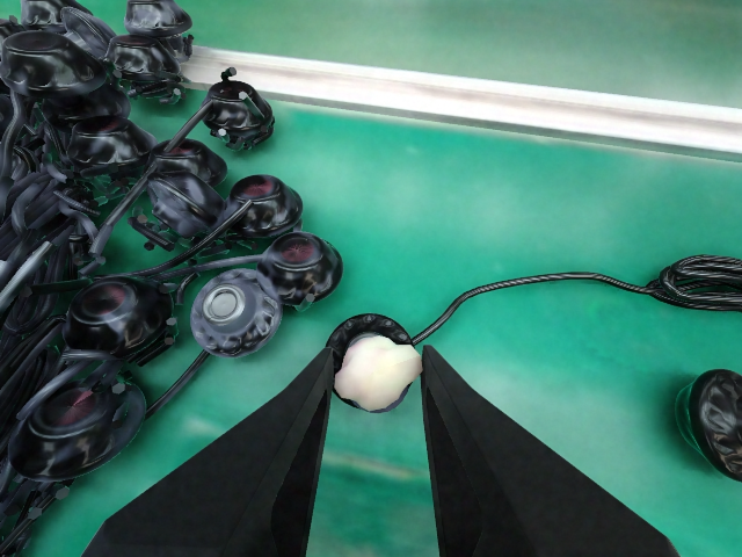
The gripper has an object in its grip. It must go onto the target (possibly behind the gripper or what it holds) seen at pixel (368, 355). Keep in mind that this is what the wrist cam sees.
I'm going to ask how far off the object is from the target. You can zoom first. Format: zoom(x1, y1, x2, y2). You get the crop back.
zoom(260, 310, 440, 490)
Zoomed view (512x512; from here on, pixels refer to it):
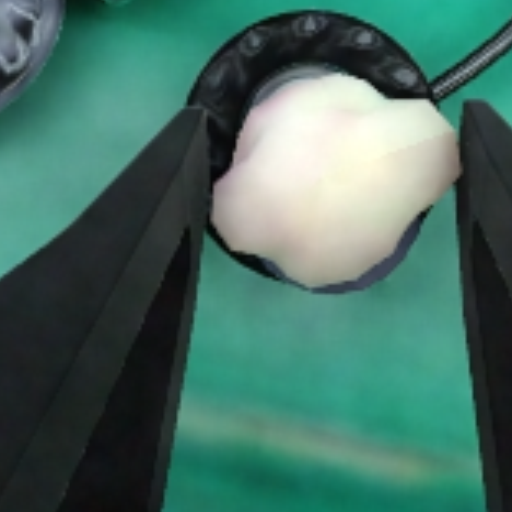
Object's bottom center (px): [331, 194]
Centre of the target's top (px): [309, 128]
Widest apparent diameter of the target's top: 137 px
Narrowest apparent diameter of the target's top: 131 px
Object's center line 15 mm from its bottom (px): [330, 183]
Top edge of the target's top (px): [309, 62]
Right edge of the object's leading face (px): [424, 193]
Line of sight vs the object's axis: 4°
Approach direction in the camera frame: [0.02, 0.37, 0.93]
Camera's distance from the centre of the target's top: 12.6 cm
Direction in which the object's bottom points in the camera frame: [0.02, 0.38, 0.93]

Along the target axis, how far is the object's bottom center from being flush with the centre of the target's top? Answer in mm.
Unclear when looking along the axis: roughly 0 to 11 mm. A look from the side would settle it.
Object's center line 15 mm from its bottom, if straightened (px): [330, 185]
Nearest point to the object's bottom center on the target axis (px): [308, 127]
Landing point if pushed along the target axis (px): [331, 194]

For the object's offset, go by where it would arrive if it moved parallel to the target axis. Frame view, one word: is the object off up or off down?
down

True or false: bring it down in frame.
False

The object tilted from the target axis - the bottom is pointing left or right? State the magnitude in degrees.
0°
